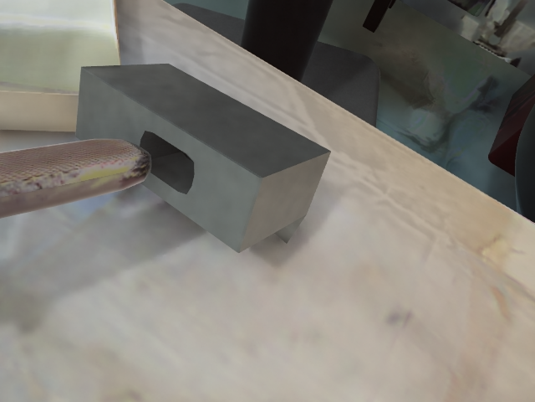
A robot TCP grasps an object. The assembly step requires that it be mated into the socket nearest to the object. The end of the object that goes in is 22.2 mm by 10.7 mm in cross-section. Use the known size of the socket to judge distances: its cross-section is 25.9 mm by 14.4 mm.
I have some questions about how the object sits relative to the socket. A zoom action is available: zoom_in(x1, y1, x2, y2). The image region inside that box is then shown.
zoom_in(0, 20, 210, 230)
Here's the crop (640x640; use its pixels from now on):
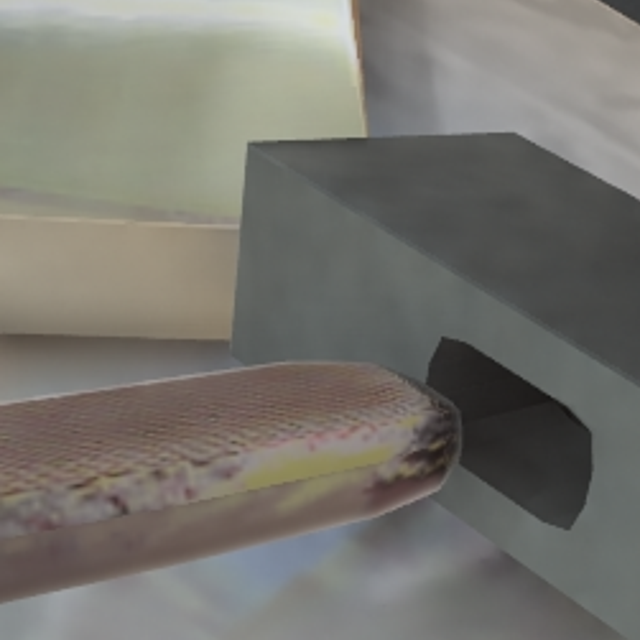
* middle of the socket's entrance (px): (504, 432)
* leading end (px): (435, 419)
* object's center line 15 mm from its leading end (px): (294, 443)
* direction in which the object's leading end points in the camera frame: [0.73, -0.22, 0.64]
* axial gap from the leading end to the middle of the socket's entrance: 9.1 mm
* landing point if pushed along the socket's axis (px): (500, 403)
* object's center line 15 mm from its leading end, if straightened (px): (312, 449)
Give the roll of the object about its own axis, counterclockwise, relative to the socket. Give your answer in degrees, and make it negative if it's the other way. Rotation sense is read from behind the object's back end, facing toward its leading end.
9
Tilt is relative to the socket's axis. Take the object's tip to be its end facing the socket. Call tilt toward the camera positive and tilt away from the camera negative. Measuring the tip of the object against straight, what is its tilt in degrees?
+12°
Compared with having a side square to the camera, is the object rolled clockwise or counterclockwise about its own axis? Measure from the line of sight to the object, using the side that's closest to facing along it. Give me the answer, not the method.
clockwise
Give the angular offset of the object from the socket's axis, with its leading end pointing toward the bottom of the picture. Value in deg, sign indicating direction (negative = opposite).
4
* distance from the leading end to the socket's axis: 3.2 mm
